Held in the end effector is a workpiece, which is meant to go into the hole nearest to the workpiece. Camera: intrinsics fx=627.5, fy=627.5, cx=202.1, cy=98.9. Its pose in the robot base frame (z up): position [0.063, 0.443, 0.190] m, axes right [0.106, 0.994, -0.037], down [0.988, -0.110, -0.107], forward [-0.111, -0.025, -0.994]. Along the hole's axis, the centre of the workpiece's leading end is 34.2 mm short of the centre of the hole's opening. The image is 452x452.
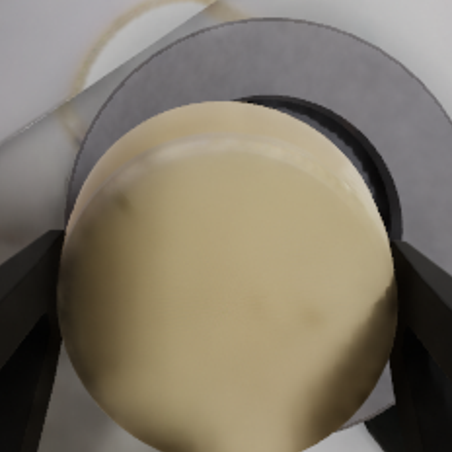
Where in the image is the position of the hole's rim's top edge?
(269, 92)
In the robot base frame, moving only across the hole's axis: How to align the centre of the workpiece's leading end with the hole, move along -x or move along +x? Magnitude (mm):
3 mm -x
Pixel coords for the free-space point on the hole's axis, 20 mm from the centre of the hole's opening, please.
(277, 229)
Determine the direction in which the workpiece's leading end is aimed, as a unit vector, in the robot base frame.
[-0.16, 0.02, -0.99]
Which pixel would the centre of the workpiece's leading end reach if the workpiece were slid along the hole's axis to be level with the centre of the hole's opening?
(225, 238)
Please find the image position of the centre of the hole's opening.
(271, 221)
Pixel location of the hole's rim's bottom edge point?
(273, 356)
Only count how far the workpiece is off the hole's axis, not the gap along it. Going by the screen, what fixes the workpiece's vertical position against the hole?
Bring it higher
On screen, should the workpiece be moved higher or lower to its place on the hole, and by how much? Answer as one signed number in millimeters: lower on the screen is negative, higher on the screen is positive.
+4 mm
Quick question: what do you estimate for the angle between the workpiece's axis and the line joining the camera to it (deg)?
17.1
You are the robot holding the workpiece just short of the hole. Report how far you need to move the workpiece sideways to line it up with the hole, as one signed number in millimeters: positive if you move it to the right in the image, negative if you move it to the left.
+12 mm
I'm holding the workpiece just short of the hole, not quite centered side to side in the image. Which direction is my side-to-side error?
Leftward.
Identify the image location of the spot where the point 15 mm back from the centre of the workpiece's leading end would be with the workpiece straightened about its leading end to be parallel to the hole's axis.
(224, 268)
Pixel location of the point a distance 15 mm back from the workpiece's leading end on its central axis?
(224, 281)
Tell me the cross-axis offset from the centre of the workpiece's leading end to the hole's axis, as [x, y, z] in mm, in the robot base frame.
[-2.9, 12.5, 0.0]
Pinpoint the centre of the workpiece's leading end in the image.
(224, 256)
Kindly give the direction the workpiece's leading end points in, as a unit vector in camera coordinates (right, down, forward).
[0.04, -0.05, 1.00]
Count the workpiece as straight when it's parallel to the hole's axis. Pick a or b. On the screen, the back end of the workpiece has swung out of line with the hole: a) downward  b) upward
a
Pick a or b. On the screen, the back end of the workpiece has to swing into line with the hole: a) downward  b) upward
b
